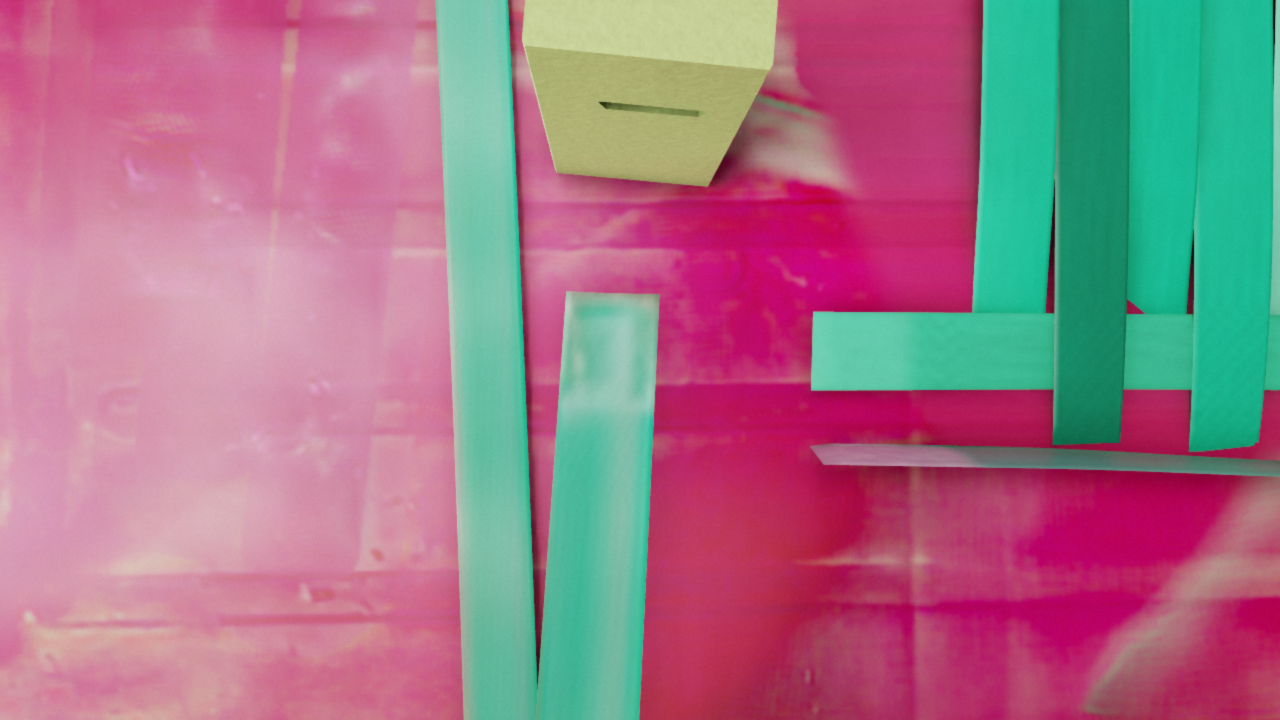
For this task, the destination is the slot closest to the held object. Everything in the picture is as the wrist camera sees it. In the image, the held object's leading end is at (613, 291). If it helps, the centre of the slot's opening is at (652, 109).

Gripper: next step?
Swing the held object's rear end 9° further from the camera, pivoting on its leading end. Shift the held object 4.0 mm to the right and 6.0 mm nearer to the camera. Then slide it straight in.
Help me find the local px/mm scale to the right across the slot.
6.3
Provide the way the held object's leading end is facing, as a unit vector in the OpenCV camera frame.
[0.06, -0.98, 0.18]
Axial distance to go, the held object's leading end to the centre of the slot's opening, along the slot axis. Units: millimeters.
28.6 mm
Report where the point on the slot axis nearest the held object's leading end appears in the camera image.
(638, 288)
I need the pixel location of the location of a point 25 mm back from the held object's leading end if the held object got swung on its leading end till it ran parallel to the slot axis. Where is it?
(601, 441)
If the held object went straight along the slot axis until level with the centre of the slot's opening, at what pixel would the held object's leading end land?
(626, 121)
